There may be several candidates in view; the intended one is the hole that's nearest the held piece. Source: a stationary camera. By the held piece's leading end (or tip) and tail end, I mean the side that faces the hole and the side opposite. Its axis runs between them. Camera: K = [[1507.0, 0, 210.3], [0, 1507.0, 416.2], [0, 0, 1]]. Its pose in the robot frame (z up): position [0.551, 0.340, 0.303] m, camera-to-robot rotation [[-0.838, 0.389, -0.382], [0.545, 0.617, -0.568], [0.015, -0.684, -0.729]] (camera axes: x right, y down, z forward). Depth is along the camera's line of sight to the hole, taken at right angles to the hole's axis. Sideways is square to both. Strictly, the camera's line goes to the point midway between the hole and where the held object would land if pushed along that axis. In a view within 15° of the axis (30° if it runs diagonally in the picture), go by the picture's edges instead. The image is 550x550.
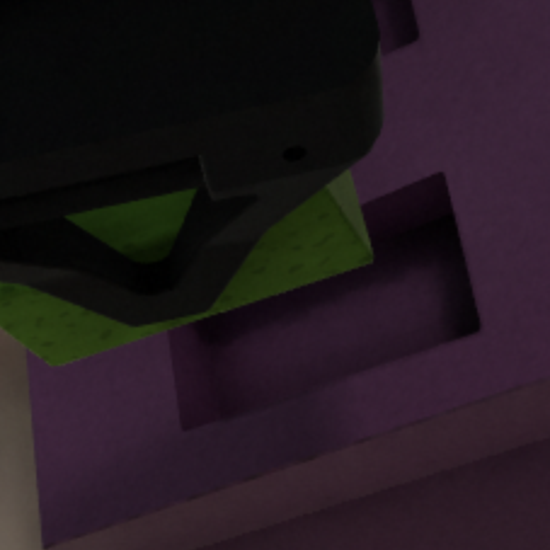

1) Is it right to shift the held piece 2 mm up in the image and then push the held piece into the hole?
No. Tilt the held piece's tail end 9° down in the image and 6° away from the camera, pivoting on its leading end. Roll it 3° clockwise, as seen from its tail end. Then make that move, and guide it straight in.
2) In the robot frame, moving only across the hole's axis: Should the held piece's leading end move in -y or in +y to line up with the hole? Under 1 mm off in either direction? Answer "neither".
-y
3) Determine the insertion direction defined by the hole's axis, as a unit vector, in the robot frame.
[-0.67, 0.00, -0.75]
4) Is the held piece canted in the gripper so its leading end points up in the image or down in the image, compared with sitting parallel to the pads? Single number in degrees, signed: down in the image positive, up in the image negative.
0
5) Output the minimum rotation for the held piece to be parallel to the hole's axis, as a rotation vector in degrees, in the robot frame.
[3, 10, -3]
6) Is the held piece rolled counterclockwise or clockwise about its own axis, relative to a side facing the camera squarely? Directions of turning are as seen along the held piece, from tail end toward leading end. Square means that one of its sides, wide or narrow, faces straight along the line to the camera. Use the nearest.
clockwise
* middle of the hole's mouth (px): (309, 308)
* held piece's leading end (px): (194, 250)
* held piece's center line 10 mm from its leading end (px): (171, 225)
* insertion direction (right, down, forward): [0.55, 0.25, 0.80]
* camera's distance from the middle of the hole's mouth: 29.7 cm
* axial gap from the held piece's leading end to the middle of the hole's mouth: 41 mm
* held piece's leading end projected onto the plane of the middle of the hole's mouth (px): (310, 321)
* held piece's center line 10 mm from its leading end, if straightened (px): (161, 230)
